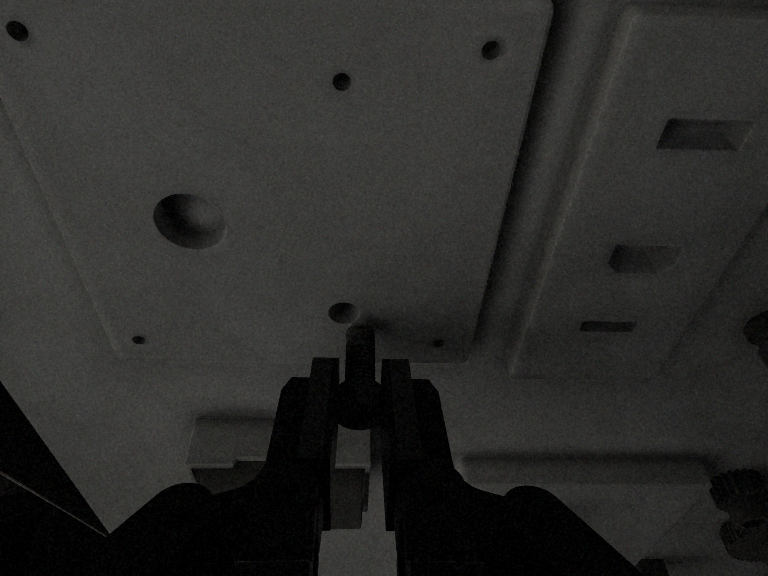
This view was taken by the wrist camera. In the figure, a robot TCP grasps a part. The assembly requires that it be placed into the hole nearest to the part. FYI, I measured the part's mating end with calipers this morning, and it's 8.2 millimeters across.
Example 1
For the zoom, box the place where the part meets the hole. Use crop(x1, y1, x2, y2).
crop(290, 270, 430, 410)
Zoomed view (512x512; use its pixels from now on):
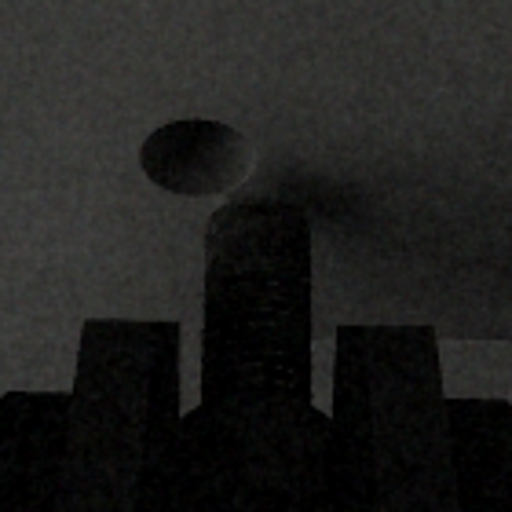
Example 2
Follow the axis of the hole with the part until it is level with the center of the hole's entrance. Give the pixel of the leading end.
[258, 188]
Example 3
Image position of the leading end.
[258, 229]
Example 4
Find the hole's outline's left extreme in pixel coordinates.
[141, 158]
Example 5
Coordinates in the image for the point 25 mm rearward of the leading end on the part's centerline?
[255, 500]
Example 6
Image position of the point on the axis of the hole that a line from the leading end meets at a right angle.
[196, 200]
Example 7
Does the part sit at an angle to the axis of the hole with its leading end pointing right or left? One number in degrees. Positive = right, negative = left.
0
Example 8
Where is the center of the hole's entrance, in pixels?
[198, 159]
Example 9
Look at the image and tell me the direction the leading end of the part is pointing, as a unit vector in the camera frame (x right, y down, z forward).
[-0.02, -0.71, 0.71]
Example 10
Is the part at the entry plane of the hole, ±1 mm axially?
No
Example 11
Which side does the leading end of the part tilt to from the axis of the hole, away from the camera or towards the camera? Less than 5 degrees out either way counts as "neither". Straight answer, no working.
neither
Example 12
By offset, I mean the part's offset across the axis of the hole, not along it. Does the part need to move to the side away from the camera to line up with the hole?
No
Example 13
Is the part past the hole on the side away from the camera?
Yes
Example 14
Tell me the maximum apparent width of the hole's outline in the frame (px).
112 px
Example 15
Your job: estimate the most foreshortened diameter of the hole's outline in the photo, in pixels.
76 px
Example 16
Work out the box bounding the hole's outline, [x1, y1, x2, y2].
[142, 120, 254, 196]
